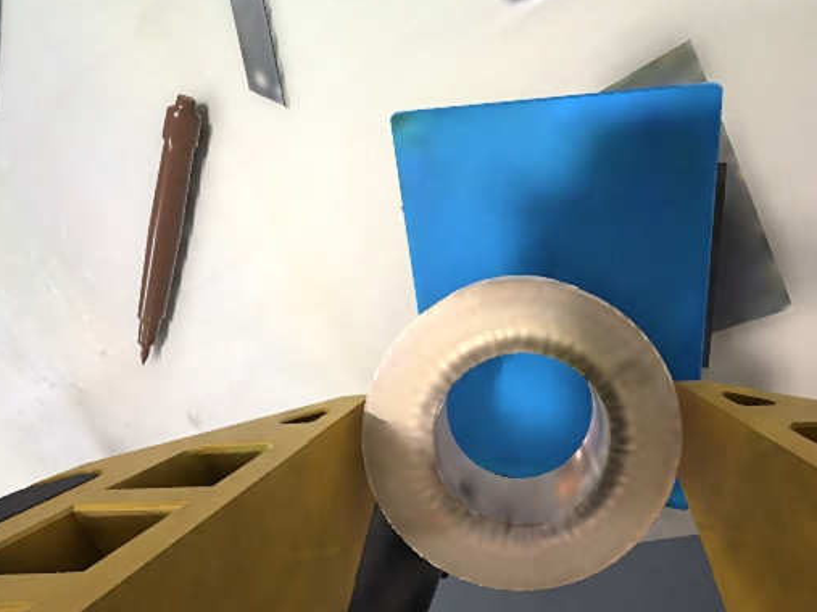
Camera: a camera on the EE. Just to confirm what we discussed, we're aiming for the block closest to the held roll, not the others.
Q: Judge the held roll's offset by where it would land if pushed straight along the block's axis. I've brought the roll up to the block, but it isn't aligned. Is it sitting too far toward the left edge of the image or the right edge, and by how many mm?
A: The left edge, 2 mm

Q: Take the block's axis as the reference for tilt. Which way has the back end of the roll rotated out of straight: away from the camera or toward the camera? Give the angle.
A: Toward the camera, 17°

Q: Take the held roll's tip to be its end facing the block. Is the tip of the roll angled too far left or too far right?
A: Too far left

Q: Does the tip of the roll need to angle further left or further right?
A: Further right

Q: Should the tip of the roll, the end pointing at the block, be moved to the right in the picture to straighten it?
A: Yes

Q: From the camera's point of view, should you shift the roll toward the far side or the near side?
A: The near side
